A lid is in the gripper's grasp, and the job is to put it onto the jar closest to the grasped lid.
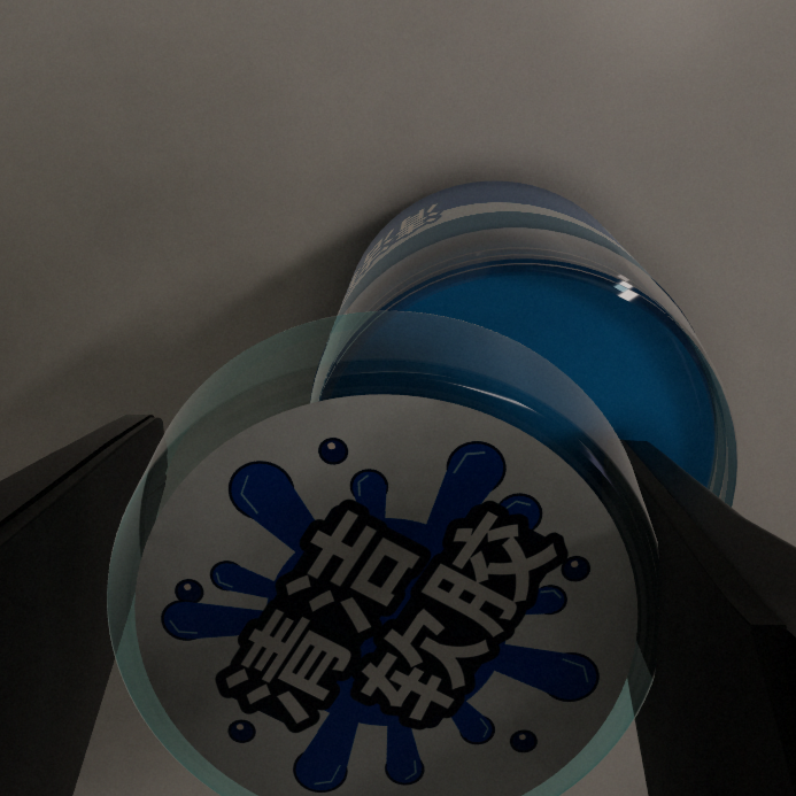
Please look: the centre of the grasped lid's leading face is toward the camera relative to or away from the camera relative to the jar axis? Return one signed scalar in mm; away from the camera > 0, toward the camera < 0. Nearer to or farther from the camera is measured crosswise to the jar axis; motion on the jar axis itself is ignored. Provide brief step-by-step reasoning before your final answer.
Leading end at [391, 546], jar at [521, 475]
Gap along the axis ≈ 15.4 mm
Pushed straight on, it lands at [396, 491]
Its miss has a component of 10.5 px away from the camera
Scale that way ≈ 6.4 px/mm
Offset = 10.5 / 6.4 = 1.6 mm
=> +1.6

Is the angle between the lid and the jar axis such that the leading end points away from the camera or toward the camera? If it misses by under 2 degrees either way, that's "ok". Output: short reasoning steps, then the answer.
If it were straight, the lid would be seen about 29° from end-on
It's seen about 33° from end-on
Its rear end leans 33 - 29 = 4° away from the camera, so its leading end points toward the camera
=> toward
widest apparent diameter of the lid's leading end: 503 px
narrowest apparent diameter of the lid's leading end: 441 px
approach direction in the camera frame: [0.01, -0.19, 0.98]
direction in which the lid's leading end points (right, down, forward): [0.01, -0.26, 0.97]
